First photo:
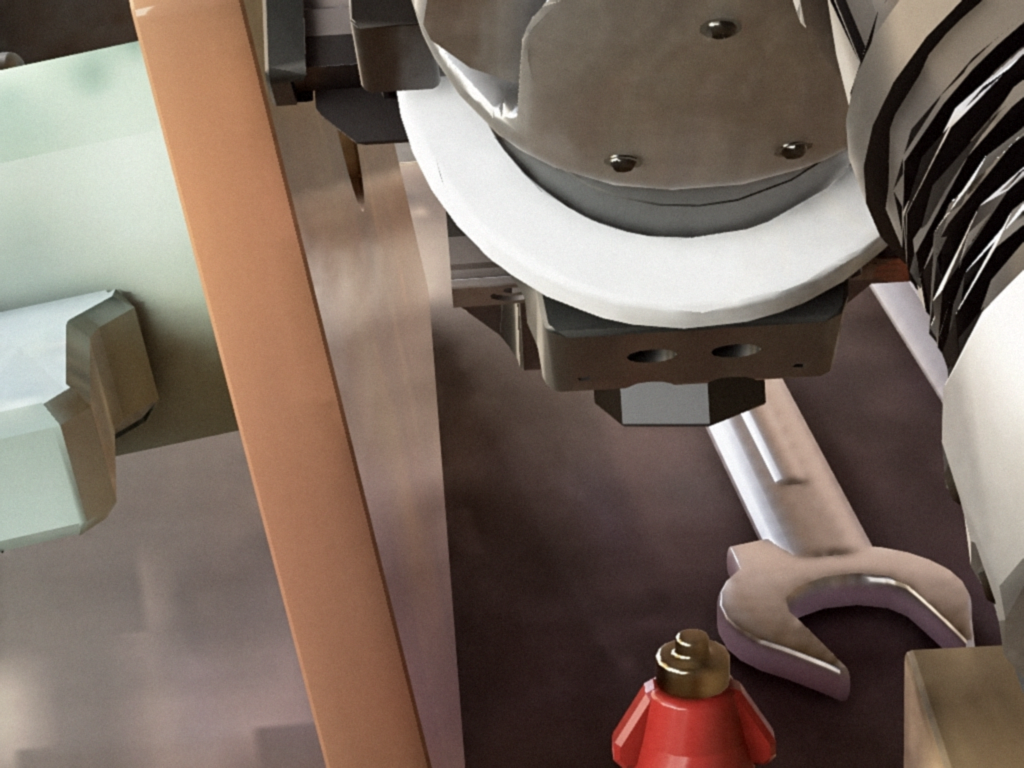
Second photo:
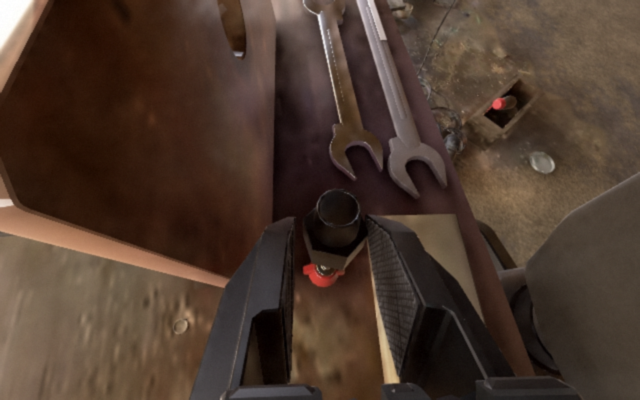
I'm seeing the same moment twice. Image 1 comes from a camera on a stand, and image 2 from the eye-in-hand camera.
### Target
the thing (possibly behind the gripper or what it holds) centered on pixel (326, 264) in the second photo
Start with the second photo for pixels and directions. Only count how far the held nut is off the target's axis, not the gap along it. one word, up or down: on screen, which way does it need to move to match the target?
down
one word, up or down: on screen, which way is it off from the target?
up
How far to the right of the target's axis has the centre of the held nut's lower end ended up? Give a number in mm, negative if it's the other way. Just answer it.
-1.2
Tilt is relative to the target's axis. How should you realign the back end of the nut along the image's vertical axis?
Tilt it down
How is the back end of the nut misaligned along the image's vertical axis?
Tilted up
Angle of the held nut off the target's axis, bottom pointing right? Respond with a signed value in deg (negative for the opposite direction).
2
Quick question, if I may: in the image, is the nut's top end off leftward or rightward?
It is off 2° leftward.
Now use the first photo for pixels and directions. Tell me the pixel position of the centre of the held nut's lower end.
(679, 405)
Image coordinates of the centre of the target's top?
(692, 634)
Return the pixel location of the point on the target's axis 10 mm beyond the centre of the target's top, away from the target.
(691, 573)
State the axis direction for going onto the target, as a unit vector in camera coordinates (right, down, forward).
[0.03, 0.92, 0.40]
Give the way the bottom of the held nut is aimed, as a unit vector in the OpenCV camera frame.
[0.07, 0.96, 0.28]
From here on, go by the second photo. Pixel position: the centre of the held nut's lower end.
(332, 242)
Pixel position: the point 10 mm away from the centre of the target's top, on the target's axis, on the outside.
(328, 260)
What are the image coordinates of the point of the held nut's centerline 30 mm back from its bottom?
(339, 207)
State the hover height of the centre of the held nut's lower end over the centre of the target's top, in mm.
35.8 mm
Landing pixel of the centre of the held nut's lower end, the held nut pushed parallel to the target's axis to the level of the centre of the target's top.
(324, 259)
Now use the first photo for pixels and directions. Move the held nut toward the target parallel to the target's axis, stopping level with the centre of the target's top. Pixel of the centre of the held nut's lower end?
(683, 627)
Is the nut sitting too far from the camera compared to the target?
Yes
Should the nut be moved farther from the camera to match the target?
No
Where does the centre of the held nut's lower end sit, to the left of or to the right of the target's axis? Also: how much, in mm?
left, 1.2 mm
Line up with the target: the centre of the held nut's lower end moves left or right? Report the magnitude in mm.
right, 1.2 mm
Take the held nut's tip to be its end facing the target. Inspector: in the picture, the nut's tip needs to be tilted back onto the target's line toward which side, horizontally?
Left
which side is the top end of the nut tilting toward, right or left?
left
